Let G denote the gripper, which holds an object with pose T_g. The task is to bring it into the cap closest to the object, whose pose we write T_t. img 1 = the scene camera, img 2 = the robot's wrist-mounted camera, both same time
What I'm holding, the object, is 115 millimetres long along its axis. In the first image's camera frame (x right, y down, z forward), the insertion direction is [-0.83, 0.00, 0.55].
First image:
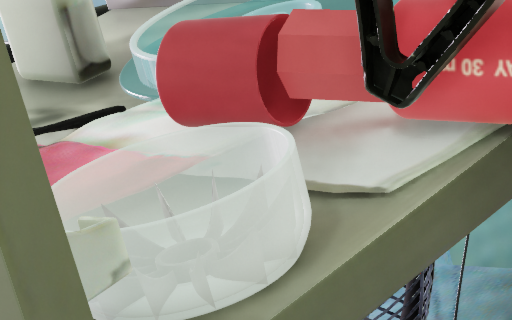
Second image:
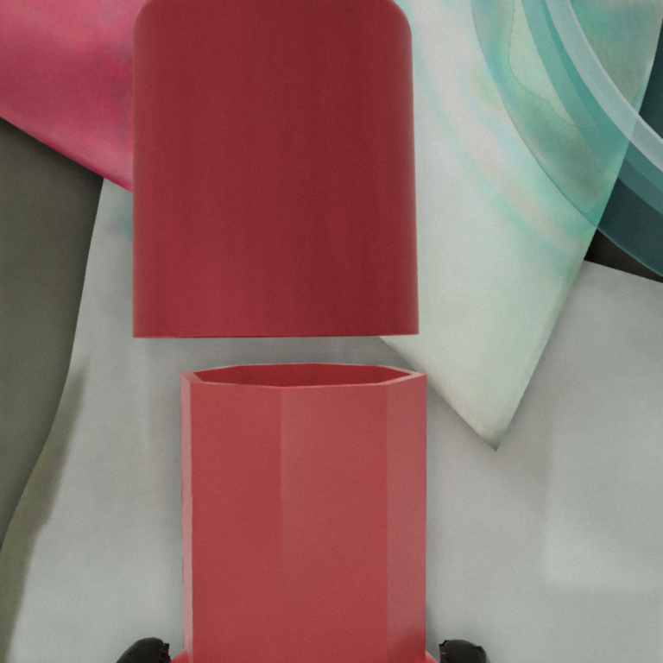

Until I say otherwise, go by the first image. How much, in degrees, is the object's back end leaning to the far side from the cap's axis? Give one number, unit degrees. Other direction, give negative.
0

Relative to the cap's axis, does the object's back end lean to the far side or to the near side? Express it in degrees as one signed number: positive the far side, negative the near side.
0

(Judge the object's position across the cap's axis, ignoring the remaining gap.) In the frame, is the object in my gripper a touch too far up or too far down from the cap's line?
up

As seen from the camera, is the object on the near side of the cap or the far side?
far

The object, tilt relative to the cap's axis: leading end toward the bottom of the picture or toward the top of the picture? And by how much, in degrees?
3° up

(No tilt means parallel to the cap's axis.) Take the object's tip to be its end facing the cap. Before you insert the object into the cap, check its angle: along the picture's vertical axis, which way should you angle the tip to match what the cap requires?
Down
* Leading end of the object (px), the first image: (301, 54)
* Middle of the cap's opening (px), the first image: (286, 70)
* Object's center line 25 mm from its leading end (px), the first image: (374, 56)
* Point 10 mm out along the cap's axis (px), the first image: (314, 69)
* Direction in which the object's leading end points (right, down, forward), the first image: [-0.84, -0.06, 0.54]
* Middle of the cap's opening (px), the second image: (277, 336)
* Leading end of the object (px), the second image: (301, 373)
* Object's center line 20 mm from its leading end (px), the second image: (301, 544)
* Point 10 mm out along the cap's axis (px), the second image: (278, 419)
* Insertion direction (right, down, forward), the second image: [-0.01, -1.00, 0.01]
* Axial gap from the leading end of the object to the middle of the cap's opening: 4.3 mm
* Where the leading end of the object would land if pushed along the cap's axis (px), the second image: (300, 335)
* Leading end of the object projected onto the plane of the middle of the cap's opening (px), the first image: (288, 54)

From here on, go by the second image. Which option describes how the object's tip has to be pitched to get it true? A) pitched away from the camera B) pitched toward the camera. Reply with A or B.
A

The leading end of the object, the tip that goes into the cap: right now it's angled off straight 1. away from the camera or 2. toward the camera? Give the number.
2
